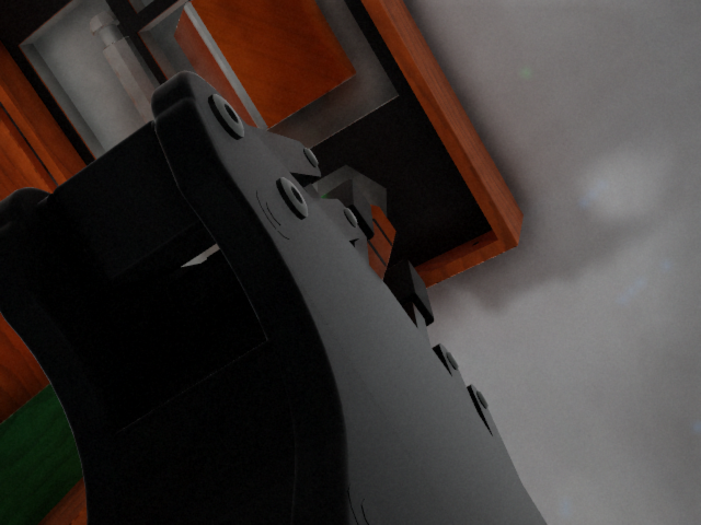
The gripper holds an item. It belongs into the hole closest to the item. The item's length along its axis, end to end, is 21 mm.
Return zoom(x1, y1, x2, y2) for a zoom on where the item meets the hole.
zoom(230, 60, 490, 320)
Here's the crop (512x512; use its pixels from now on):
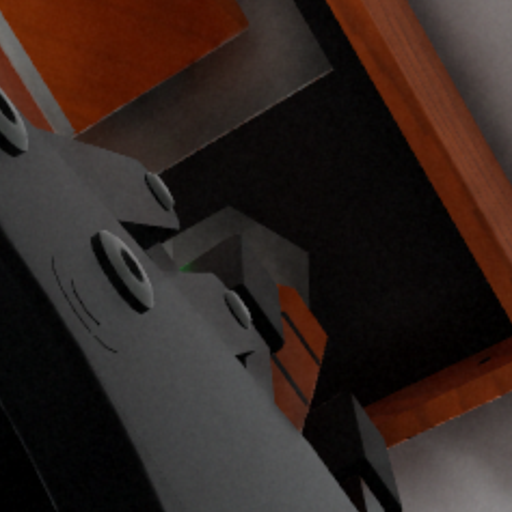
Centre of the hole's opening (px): (232, 292)
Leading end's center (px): (251, 341)
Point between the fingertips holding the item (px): (238, 376)
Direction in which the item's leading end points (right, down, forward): [0.18, -0.49, 0.85]
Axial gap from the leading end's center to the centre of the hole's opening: 17.9 mm
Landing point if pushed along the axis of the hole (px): (291, 288)
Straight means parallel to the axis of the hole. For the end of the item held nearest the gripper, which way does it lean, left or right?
right
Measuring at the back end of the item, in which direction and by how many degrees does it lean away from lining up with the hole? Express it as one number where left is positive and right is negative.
-5°
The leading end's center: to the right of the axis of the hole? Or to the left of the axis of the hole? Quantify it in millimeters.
Right, 6.9 mm
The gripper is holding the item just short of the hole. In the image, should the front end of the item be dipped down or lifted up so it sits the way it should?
down
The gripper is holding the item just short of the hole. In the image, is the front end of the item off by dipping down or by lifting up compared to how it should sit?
up
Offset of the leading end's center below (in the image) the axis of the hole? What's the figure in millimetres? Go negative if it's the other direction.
-1.1
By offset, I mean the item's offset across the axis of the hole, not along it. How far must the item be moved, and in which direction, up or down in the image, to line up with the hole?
1.1 mm down
